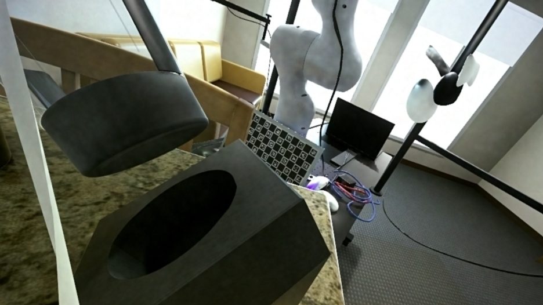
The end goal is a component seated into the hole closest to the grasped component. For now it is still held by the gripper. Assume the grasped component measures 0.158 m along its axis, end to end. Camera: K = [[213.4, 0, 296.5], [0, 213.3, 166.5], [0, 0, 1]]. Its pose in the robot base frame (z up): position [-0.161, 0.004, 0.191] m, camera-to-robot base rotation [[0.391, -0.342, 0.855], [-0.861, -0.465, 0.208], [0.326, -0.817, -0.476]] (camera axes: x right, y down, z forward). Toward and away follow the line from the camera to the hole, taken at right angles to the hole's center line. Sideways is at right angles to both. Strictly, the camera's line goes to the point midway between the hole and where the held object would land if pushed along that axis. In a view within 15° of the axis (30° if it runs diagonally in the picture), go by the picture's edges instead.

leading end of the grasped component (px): x=156, y=149
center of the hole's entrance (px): x=175, y=212
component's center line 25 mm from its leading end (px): x=132, y=112
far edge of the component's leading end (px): x=157, y=158
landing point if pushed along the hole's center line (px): x=186, y=183
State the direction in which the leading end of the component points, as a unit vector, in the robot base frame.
[0.04, -0.77, -0.64]
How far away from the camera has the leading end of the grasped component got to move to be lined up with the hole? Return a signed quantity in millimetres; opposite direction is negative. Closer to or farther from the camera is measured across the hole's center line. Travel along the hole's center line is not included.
-25.4
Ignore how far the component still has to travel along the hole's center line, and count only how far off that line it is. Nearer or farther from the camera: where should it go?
nearer
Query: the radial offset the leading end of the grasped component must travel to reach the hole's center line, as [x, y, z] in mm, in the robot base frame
[-24.1, -17.9, 1.8]
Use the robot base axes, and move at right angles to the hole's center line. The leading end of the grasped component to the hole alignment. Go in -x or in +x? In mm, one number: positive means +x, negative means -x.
-24.1
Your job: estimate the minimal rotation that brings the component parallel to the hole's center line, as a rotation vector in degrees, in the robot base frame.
[15, -11, 14]
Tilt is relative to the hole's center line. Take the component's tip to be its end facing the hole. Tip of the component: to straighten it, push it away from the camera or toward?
Away
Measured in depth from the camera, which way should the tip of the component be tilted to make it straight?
Away from the camera
